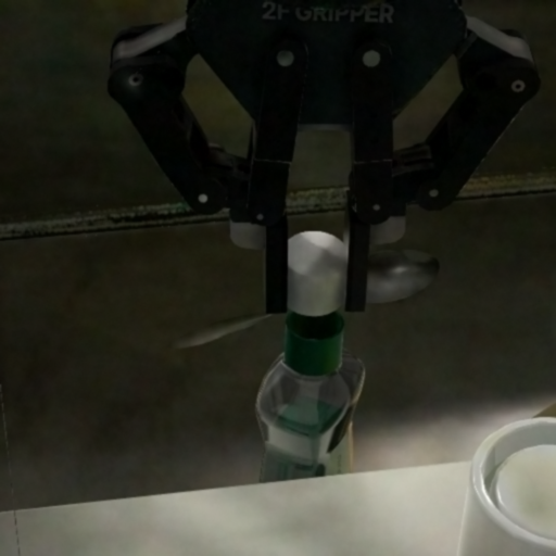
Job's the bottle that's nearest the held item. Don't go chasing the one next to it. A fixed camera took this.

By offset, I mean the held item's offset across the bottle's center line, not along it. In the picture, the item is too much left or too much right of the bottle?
Too much left
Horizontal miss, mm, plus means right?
-1.5 mm
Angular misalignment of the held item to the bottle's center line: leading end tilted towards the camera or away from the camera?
Away
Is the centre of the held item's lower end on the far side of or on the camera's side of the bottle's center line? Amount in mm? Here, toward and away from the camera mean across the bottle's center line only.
1.8 mm to the far side
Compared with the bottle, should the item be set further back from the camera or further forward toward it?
Further forward
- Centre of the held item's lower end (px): (312, 292)
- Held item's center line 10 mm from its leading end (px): (313, 271)
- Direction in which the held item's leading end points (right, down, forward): [-0.04, 0.69, 0.72]
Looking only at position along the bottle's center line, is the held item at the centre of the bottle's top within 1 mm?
No
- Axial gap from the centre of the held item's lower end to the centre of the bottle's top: 12.2 mm
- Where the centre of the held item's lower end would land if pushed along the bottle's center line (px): (310, 318)
